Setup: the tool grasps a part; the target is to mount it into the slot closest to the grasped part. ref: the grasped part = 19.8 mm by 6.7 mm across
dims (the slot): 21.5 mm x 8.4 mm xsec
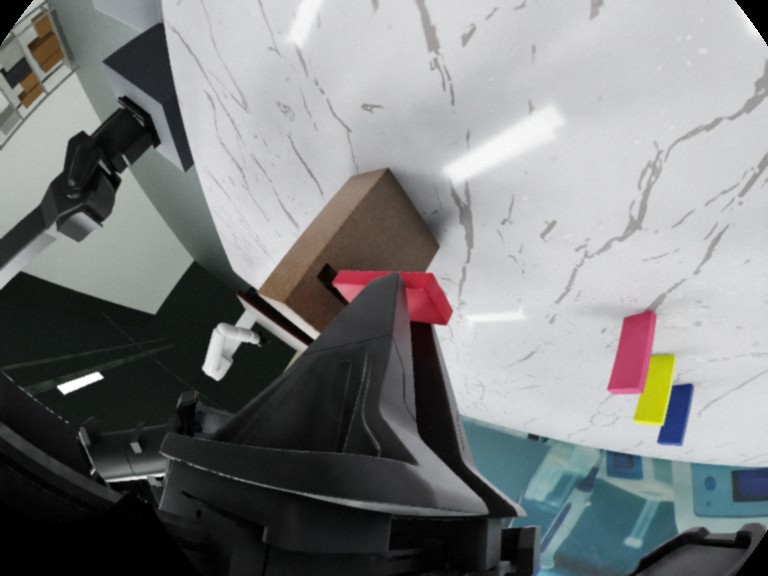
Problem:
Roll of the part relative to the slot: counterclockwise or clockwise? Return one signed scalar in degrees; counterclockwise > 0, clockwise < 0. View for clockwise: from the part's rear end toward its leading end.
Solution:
-4
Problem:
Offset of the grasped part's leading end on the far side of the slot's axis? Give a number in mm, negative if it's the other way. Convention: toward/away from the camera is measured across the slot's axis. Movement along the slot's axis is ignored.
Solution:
-1.4
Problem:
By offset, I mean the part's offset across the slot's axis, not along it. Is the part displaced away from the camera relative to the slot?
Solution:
No
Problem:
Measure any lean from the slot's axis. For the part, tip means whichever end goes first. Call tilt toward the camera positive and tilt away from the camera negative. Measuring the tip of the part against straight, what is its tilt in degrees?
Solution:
+4°
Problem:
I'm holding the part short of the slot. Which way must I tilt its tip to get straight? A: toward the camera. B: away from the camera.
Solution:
B
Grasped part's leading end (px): x=348, y=292
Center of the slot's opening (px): x=336, y=285
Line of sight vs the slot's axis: 35 degrees
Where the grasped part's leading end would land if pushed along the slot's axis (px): x=333, y=288
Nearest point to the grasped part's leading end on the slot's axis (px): x=352, y=288
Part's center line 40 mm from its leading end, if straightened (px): x=424, y=308
